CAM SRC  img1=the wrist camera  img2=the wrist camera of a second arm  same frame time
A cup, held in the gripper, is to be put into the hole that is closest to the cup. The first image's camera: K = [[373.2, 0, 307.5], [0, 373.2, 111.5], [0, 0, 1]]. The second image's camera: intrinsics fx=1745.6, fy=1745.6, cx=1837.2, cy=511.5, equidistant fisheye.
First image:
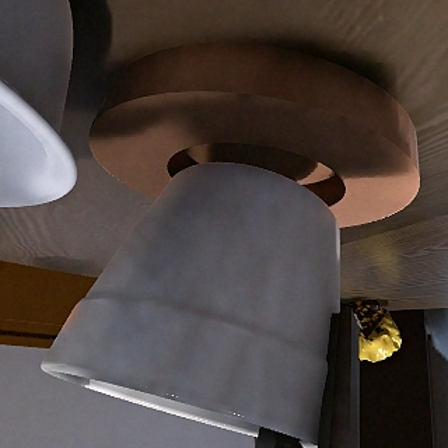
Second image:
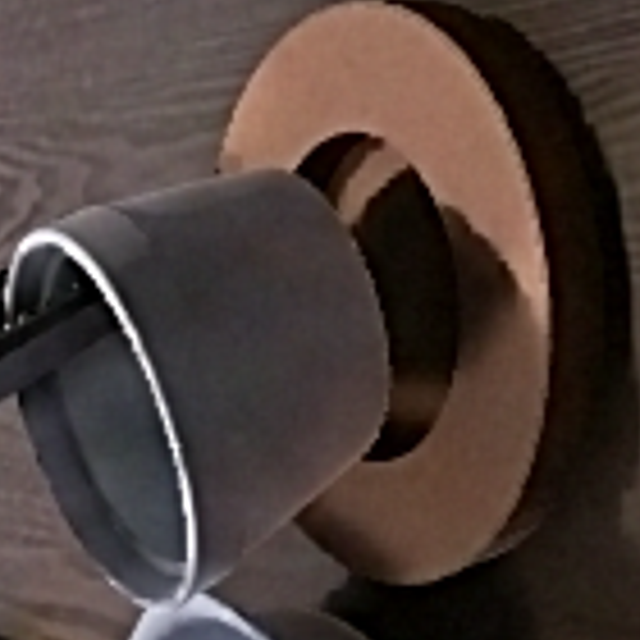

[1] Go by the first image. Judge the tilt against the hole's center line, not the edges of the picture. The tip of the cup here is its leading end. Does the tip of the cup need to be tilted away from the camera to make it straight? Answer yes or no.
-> no
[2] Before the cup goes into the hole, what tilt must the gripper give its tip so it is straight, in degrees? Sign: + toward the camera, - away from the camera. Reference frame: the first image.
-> +9.6°
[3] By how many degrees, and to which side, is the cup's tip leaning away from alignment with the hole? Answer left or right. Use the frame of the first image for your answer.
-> 8.2 degrees, right
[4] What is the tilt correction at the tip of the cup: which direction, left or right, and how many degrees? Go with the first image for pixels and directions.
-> Left, 8.2°
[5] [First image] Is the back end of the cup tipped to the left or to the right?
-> left
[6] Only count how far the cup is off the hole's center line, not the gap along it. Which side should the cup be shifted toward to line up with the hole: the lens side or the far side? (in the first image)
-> the far side
